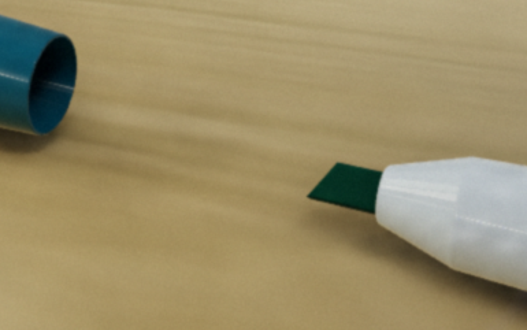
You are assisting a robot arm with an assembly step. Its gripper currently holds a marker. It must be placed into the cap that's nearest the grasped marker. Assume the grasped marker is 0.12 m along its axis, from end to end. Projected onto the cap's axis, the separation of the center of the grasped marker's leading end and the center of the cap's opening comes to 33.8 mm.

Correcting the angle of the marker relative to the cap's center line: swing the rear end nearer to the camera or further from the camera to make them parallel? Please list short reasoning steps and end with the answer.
If it were straight, the marker would be seen about 78° from end-on
It's seen about 76° from end-on
Its rear end leans 78 - 76 = 2° nearer to the camera, so its leading end points further from the camera
Final answer: Further
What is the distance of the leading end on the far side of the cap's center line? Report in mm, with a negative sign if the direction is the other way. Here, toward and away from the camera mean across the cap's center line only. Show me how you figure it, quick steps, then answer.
Leading end at [311, 186], cap at [53, 84]
Gap along the axis ≈ 33.8 mm
Pushed straight in, it lands at [50, 114]
Its miss has a component of 4.4 px further from the camera
Scale that way ≈ 3.29 px/mm
Offset = 4.4 / 3.29 = 1.3 mm
Final answer: 1.3
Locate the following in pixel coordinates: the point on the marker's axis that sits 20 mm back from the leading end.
[511, 233]
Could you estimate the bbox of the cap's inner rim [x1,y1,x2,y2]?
[28, 36, 75, 132]
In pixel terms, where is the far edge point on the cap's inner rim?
[73, 90]
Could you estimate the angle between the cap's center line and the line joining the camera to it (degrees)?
64°
